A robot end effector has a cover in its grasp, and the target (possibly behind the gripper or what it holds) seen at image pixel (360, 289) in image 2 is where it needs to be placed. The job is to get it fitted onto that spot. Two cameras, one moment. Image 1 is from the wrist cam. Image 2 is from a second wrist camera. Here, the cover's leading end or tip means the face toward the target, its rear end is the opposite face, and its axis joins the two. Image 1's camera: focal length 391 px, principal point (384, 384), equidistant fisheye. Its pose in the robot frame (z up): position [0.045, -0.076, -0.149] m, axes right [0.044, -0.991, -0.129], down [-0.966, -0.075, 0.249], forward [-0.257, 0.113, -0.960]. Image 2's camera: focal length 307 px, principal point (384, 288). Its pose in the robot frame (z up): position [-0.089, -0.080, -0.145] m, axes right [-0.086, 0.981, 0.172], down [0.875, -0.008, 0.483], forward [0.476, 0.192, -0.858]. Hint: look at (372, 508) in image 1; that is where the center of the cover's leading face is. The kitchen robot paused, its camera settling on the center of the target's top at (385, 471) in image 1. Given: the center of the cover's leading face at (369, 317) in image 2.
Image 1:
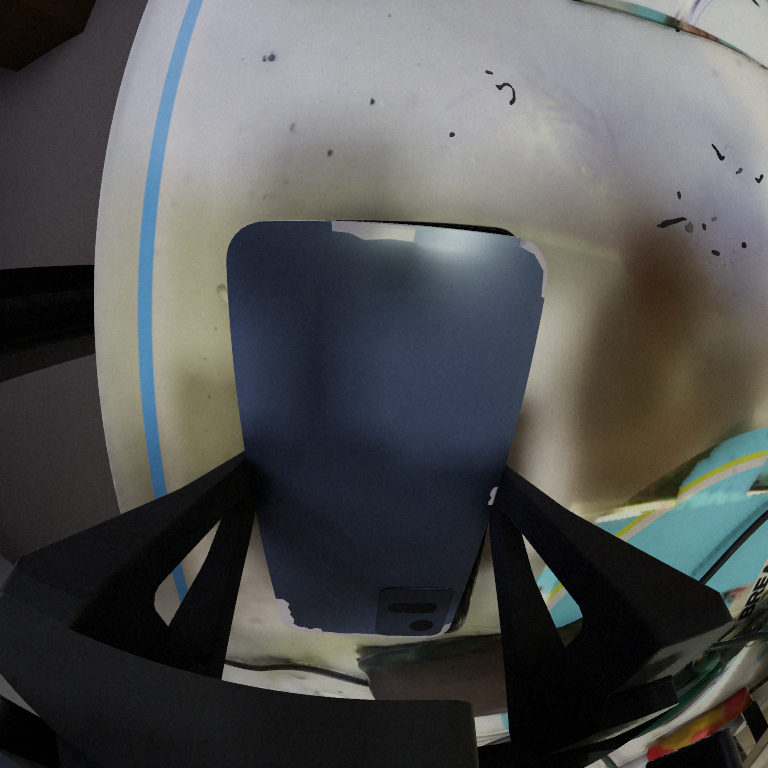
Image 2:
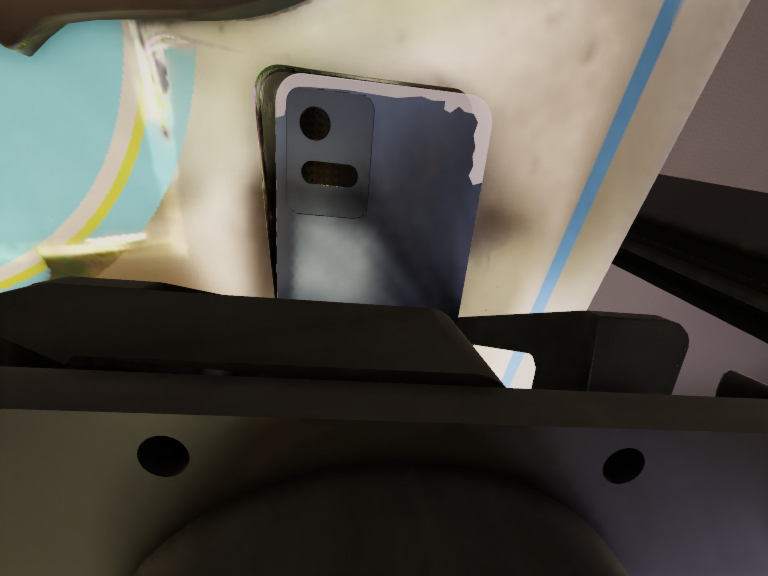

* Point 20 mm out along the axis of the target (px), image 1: (377, 500)
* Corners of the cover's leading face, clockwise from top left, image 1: (226, 221), (551, 242), (447, 631), (283, 623)
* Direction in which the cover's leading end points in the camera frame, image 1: [0.00, -0.44, 0.90]
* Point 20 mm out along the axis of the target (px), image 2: (366, 313)
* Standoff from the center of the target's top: 24 mm
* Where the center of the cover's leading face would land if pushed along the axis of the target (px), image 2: (362, 288)
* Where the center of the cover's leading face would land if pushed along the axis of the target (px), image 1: (383, 472)
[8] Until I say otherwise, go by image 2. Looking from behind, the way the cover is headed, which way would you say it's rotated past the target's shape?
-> Clockwise.
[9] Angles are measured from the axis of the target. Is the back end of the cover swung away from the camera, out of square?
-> No
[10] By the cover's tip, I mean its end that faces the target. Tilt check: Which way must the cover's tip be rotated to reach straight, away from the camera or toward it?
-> The tip must be rotated 12.9° toward the camera.
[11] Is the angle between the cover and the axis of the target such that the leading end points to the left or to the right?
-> Right
